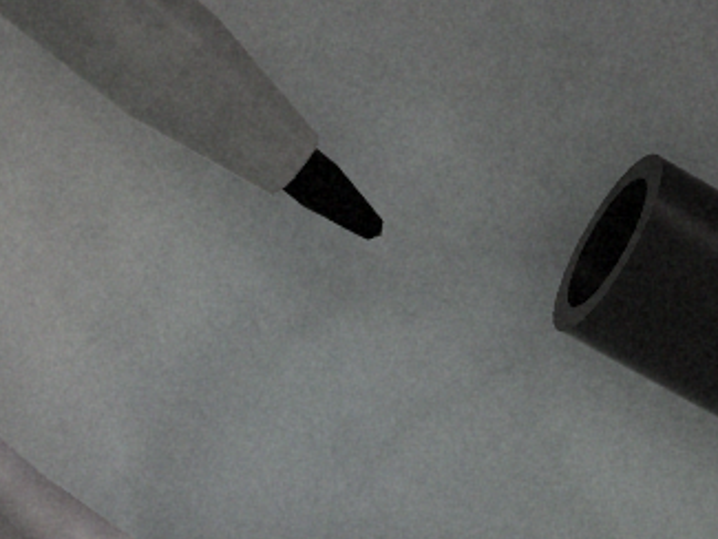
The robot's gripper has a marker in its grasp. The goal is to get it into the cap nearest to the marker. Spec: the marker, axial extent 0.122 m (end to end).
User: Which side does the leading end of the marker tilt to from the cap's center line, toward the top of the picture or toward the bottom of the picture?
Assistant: Down
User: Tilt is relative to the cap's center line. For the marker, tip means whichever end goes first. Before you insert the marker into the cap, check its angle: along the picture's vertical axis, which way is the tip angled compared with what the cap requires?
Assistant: Down
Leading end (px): [381, 235]
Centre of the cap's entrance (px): [607, 242]
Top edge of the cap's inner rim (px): [643, 177]
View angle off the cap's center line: 75.1 degrees
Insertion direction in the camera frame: [0.86, 0.48, 0.18]
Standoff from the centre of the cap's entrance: 13.3 mm
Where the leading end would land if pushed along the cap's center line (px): [559, 334]
